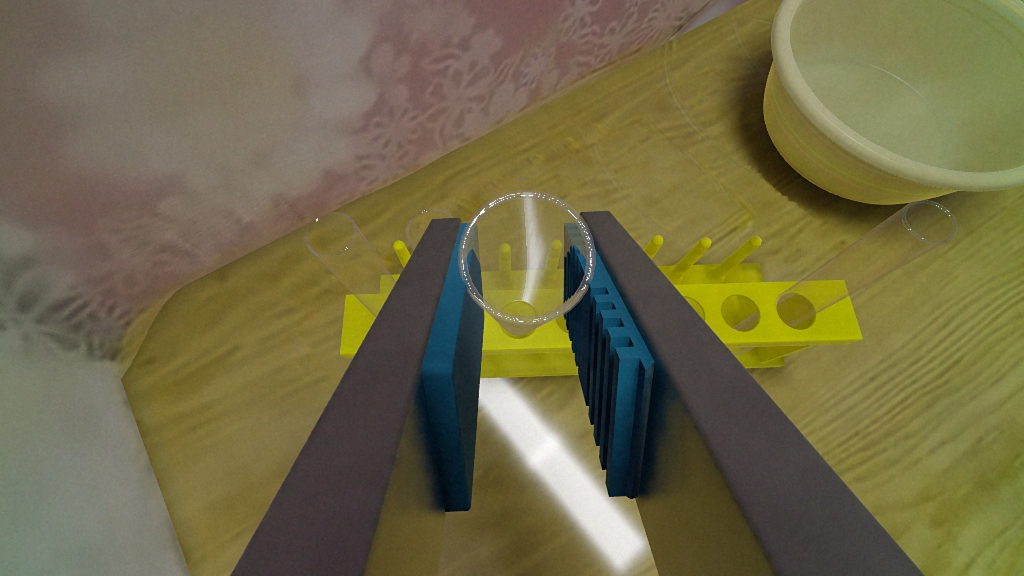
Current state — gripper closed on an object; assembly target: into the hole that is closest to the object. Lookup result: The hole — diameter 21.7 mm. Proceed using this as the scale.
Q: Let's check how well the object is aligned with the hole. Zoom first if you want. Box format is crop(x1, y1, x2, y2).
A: crop(450, 240, 580, 370)
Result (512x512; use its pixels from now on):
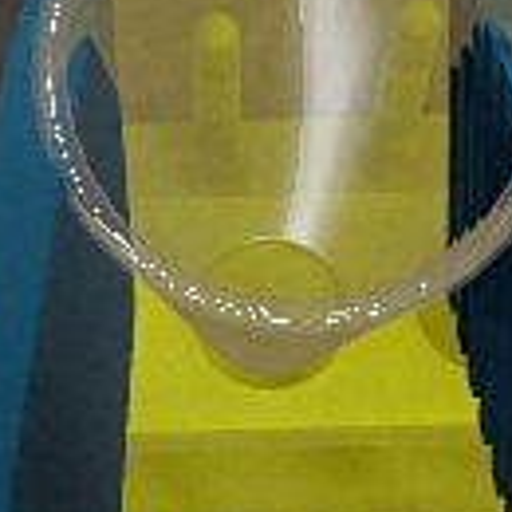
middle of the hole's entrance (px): [269, 314]
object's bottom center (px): [268, 309]
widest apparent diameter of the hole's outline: 153 px
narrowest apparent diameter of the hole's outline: 146 px
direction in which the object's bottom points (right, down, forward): [0.01, 0.12, 0.99]
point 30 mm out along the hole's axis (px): [275, 247]
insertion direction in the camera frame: [-0.01, 0.35, 0.94]
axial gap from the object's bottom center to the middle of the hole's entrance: 10.0 mm
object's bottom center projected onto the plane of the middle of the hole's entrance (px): [266, 329]
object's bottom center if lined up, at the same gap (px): [271, 293]
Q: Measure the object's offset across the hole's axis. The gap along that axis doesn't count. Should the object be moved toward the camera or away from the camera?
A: away from the camera
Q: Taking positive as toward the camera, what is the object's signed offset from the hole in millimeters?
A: +2.2 mm
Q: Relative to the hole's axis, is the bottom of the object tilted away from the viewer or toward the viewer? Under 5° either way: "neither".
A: away
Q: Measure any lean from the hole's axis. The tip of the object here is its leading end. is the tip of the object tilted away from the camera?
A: yes
